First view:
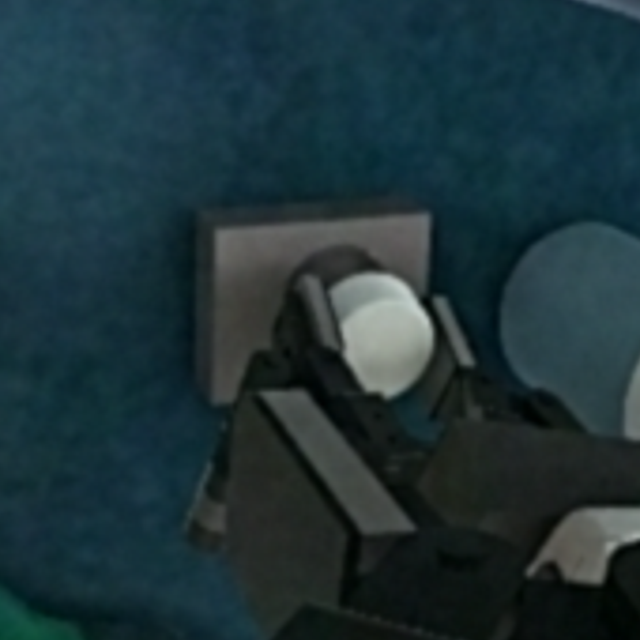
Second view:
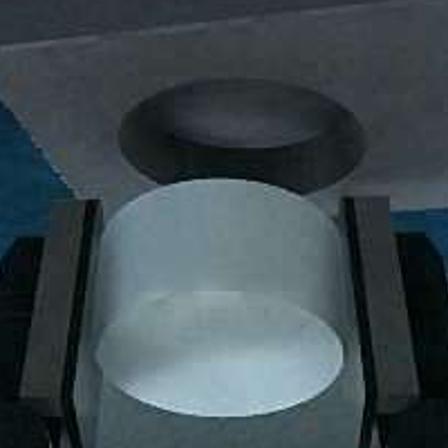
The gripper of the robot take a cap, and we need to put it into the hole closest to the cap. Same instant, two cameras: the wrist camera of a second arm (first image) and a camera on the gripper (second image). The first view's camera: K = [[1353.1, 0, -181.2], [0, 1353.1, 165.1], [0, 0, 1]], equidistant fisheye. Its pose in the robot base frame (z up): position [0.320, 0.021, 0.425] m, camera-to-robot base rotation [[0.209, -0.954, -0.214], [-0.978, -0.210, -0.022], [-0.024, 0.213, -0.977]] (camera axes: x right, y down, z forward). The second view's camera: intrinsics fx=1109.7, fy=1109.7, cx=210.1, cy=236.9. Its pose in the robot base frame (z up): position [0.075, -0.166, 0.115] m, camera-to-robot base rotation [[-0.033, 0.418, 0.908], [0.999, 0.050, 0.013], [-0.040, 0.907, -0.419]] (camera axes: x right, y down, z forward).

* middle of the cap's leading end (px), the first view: (363, 324)
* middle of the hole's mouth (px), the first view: (336, 302)
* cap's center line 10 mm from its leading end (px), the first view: (372, 341)
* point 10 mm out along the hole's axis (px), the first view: (347, 311)
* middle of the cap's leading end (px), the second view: (221, 256)
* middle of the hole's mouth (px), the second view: (241, 146)
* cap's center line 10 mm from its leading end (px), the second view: (220, 313)
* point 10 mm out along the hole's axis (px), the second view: (240, 203)
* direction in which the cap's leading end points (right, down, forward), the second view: [0.02, -0.80, 0.60]
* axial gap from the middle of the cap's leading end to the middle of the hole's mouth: 19 mm
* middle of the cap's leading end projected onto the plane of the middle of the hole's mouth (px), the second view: (226, 143)
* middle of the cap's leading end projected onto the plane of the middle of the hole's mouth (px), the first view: (342, 305)

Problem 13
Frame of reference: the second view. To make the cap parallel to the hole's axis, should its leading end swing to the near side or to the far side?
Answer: near side

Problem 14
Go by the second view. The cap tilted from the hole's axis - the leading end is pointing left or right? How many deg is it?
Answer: 1 deg left

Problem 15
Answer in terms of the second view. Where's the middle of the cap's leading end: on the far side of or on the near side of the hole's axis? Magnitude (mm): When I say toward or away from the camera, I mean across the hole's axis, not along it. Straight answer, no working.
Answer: 1 mm to the near side

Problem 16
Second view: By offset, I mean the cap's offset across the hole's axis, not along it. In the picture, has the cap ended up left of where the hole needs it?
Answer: Yes

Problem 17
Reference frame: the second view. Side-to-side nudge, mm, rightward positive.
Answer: 2 mm
